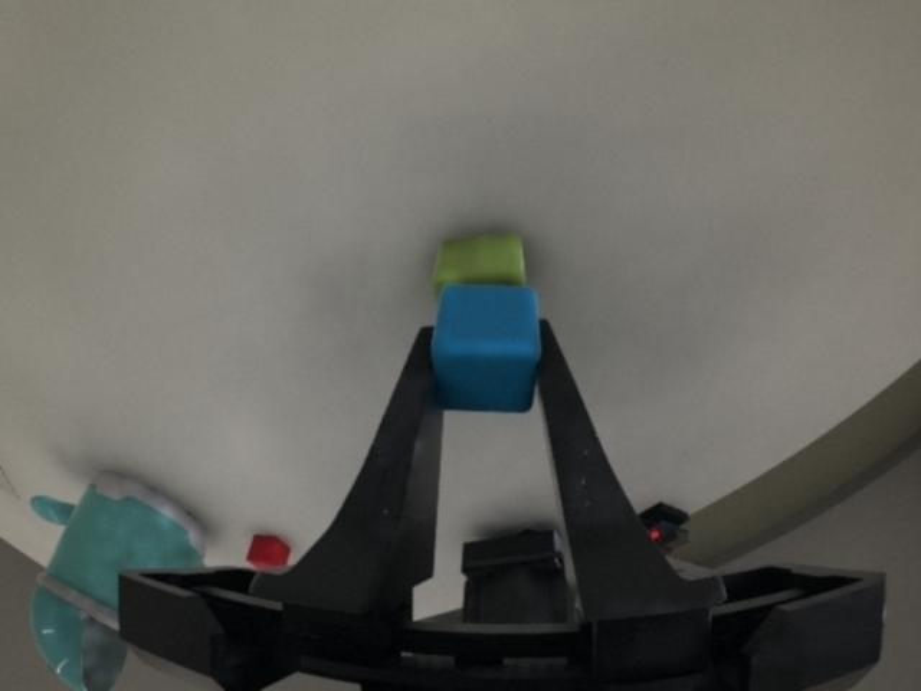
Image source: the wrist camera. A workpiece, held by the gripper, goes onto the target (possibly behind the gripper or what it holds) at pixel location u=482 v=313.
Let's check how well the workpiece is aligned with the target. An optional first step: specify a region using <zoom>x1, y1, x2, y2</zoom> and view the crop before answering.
<zoom>390, 250, 560, 420</zoom>
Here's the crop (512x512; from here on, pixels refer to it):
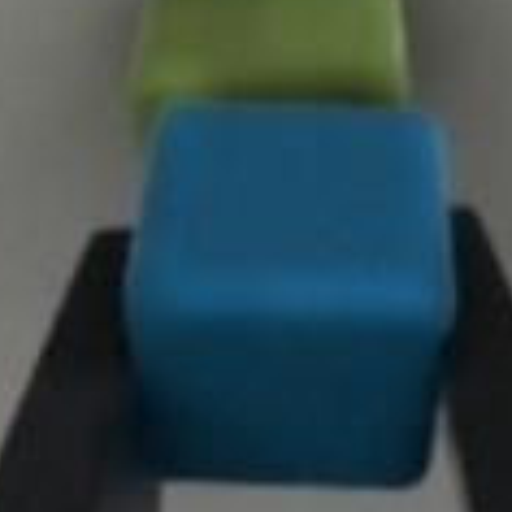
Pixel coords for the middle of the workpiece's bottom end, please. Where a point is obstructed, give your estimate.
(296, 199)
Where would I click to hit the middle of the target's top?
(277, 188)
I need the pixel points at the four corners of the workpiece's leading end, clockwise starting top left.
(157, 93), (437, 100), (418, 295), (171, 288)
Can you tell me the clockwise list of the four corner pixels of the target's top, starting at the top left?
(125, 95), (396, 68), (416, 274), (173, 293)
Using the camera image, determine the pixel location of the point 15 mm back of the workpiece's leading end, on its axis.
(291, 309)
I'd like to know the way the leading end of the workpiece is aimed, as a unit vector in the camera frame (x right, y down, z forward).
[0.07, -0.70, 0.71]
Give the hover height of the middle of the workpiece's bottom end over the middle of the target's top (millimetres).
1.2
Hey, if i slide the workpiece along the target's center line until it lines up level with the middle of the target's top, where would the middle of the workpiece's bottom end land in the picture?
(296, 192)
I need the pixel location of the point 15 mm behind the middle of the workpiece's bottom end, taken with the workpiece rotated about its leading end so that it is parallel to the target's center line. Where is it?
(292, 302)
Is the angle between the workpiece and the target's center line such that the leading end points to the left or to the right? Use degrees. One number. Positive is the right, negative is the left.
0
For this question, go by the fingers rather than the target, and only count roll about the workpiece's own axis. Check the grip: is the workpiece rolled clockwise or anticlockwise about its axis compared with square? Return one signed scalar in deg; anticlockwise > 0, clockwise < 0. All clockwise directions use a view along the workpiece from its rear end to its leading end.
-7
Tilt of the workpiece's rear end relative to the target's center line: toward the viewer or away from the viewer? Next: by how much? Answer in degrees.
4 deg away
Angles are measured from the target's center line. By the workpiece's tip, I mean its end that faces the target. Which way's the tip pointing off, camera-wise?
Toward the camera.
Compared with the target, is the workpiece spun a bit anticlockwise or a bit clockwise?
clockwise
